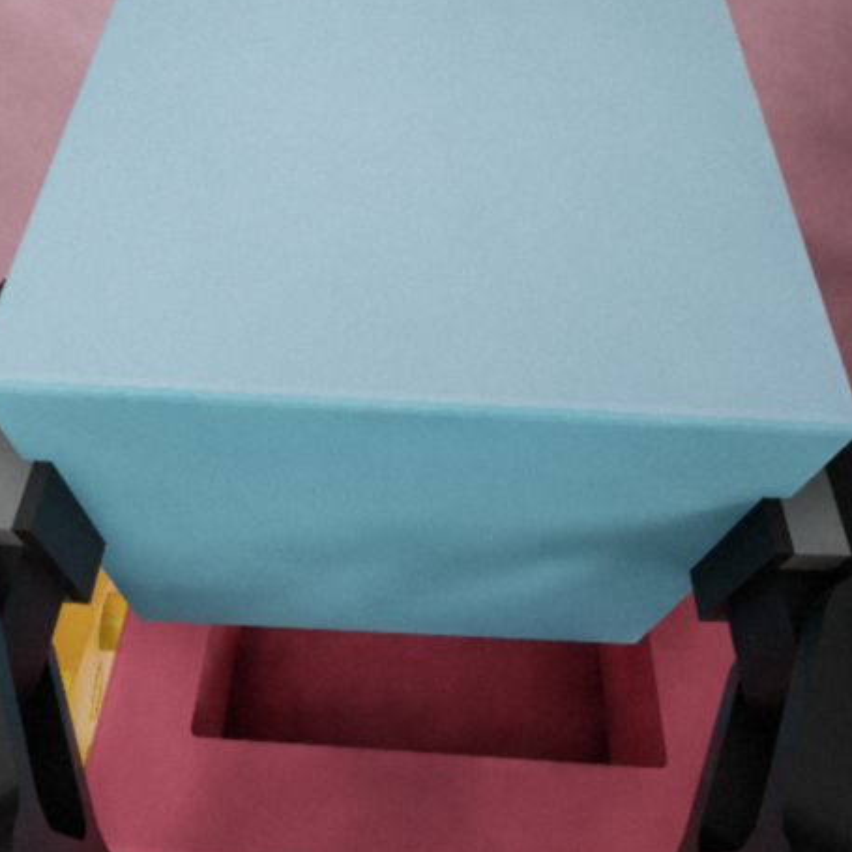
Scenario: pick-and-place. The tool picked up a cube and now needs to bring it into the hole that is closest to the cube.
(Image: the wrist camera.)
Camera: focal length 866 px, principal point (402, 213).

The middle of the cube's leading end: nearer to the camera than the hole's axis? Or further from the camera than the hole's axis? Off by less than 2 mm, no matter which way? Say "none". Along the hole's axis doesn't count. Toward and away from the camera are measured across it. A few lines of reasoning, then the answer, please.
Leading end at (397, 406), hole at (434, 523)
Gap along the axis ≈ 27.1 mm
Pushed straight in, it lands at (390, 483)
Its miss has a component of 32.9 px further from the camera
Scale that way ≈ 5.11 px/mm
Offset = 32.9 / 5.11 = 6.4 mm
=> Further

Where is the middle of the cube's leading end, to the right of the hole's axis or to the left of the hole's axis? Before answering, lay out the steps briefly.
Leading end at (397, 406), hole at (434, 523)
Gap along the axis ≈ 27.1 mm
Pushed straight in, it lands at (390, 483)
Its miss has a component of 48.9 px to the left
Scale that way ≈ 5.4 px/mm
Offset = 48.9 / 5.4 = 9.1 mm
=> Left

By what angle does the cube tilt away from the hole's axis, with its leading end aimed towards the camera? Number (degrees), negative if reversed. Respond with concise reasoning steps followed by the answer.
Leading end at (397, 406)
50 mm back along its center line: (414, 218)
If it were straight, that would be at (417, 191)
The difference has a component of 26.2 px nearer to the camera
At about 5.79 px/mm, that's 26.2 / 5.79 = 4.5 mm
Its rear end leans asin(4.5 / 50) = 5° that way, so its leading end points further from the camera
=> -5

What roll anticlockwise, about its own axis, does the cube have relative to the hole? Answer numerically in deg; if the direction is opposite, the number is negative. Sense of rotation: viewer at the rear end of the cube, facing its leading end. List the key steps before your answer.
Across its leading end, its midline runs from (183, 395) to (609, 417)
Matched to the hole, that would run from (184, 391) to (610, 420)
So it's rolled about 1° anticlockwise
=> 1
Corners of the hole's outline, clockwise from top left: (264, 345), (611, 369), (668, 769), (188, 736)
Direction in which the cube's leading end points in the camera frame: [-0.05, 0.63, 0.78]
